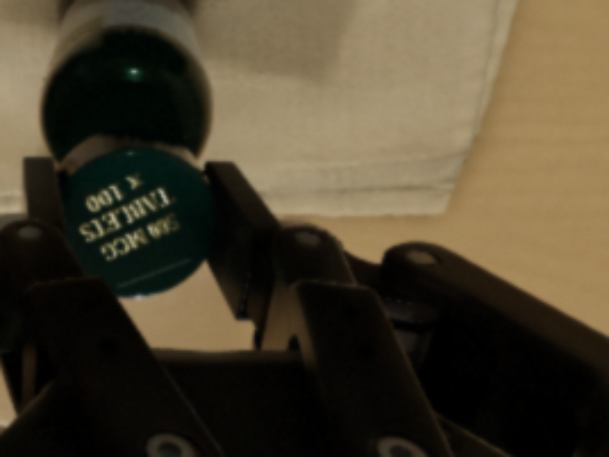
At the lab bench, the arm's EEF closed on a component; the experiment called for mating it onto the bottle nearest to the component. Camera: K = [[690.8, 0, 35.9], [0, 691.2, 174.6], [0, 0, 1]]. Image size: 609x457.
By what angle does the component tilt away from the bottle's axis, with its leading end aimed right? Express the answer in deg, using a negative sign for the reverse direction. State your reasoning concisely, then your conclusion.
Leading end at (126, 202)
10 mm back along its center line: (131, 221)
If it were straight, that would be at (126, 222)
The difference has a component of 5.2 px right
At about 4.28 px/mm, that's 5.2 / 4.28 = 1.2 mm
Its rear end leans asin(1.2 / 10) = 7° that way, so its leading end points left
So: -7
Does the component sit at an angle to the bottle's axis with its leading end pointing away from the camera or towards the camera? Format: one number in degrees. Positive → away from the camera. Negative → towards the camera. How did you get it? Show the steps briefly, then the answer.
If it were straight, the component would be seen about 28° from end-on
It's seen about 27° from end-on
Its rear end leans 28 - 27 = 1° towards the camera, so its leading end points away from the camera
So: +1
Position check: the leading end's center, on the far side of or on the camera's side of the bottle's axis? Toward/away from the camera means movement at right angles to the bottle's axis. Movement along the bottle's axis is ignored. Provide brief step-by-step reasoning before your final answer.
Leading end at (126, 202), bottle at (124, 151)
Gap along the axis ≈ 7.6 mm
Pushed straight on, it lands at (126, 188)
Its miss has a component of 36.8 px away from the camera
Scale that way ≈ 3.54 px/mm
Offset = 36.8 / 3.54 = 10.4 mm
So: far side
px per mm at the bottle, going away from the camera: 3.6
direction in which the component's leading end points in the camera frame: [0.00, -0.40, 0.91]
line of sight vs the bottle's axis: 24 deg
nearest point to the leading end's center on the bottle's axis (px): (124, 164)
